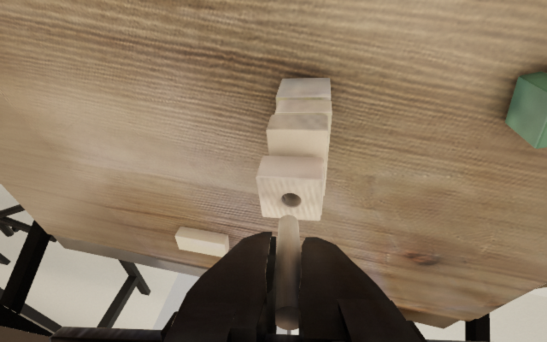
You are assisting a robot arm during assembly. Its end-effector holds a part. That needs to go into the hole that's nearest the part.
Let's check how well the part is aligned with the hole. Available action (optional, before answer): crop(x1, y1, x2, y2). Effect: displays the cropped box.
crop(240, 190, 370, 320)
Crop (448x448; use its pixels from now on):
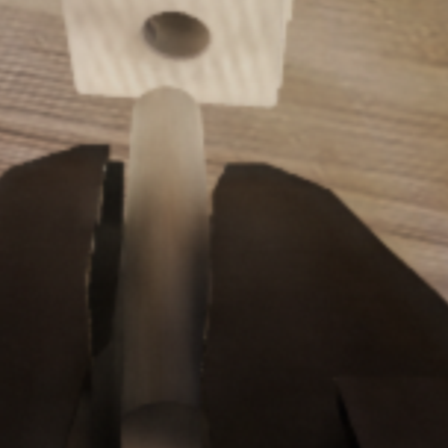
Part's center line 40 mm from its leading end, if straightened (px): (122, 446)

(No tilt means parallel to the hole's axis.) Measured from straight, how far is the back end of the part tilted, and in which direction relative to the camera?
21°, toward the camera

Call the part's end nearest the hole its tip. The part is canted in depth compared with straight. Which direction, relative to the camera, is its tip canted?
Away from the camera
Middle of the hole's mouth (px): (175, 38)
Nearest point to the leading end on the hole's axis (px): (167, 93)
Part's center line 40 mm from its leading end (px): (168, 364)
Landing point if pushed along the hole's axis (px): (174, 59)

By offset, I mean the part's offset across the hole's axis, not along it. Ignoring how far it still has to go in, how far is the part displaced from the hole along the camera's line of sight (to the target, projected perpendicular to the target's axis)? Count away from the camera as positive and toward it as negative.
+4.5 mm

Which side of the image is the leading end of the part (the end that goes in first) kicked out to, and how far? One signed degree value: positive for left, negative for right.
4°

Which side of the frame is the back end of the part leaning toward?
Right
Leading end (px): (166, 114)
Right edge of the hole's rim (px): (210, 43)
